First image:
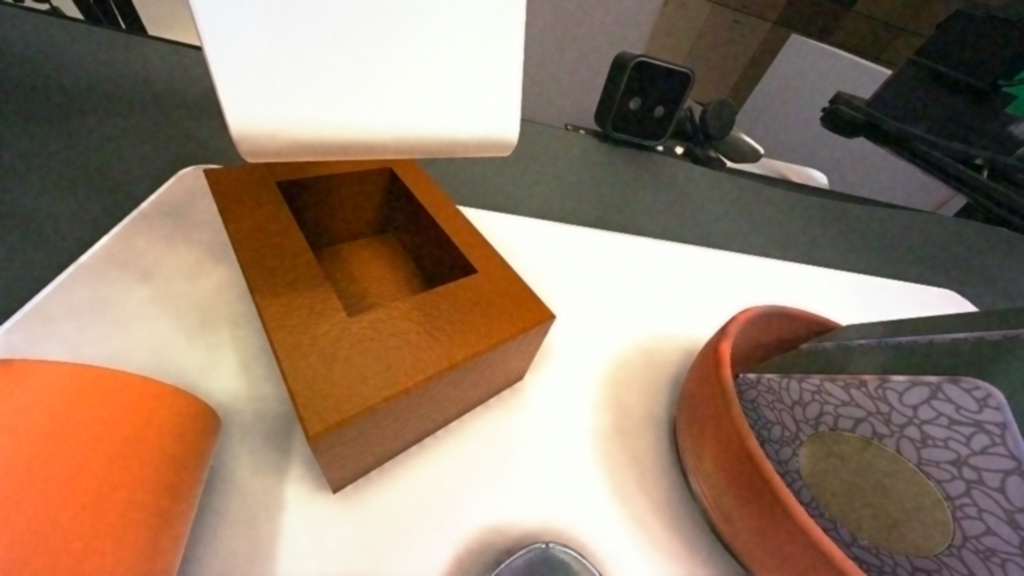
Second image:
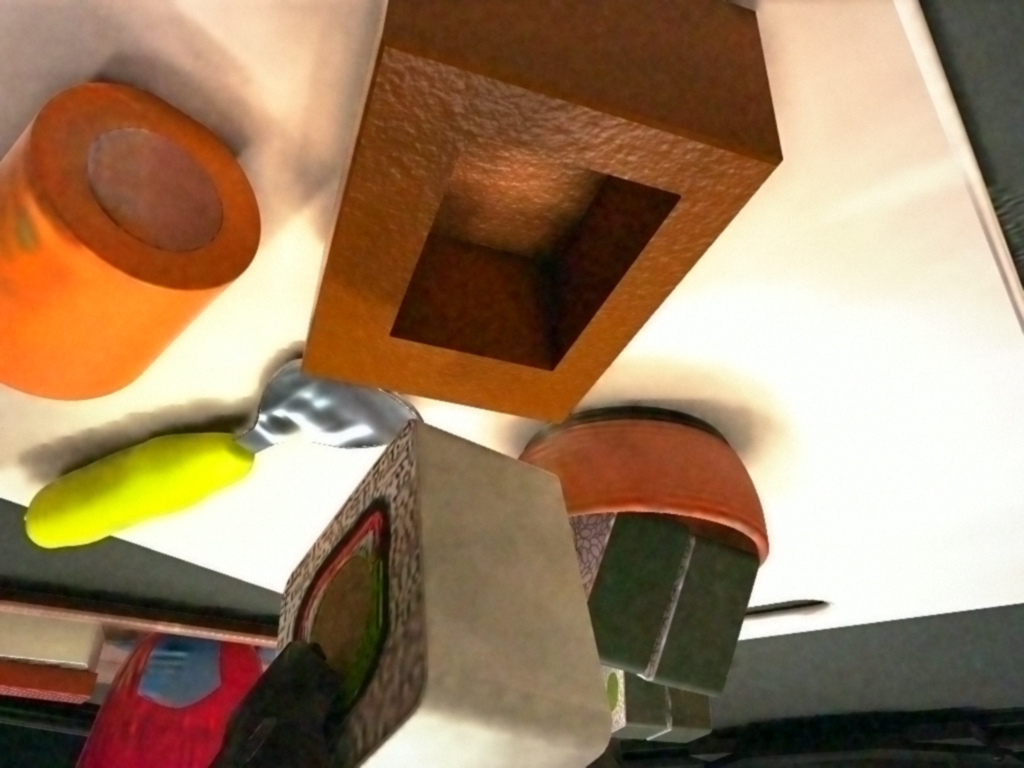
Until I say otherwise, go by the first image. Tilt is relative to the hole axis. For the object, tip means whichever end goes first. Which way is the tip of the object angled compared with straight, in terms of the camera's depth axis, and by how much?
Toward the camera, 20°

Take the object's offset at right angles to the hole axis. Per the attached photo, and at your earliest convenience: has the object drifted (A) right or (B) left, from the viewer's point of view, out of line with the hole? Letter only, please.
A

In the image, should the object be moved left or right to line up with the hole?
Left

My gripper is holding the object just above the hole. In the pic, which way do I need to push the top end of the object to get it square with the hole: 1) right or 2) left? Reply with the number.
1

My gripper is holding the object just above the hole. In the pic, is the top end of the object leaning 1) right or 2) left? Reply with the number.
2

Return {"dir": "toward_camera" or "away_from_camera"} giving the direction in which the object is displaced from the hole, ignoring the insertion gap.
{"dir": "toward_camera"}

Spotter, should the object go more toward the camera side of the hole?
No

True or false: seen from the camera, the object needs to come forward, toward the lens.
False
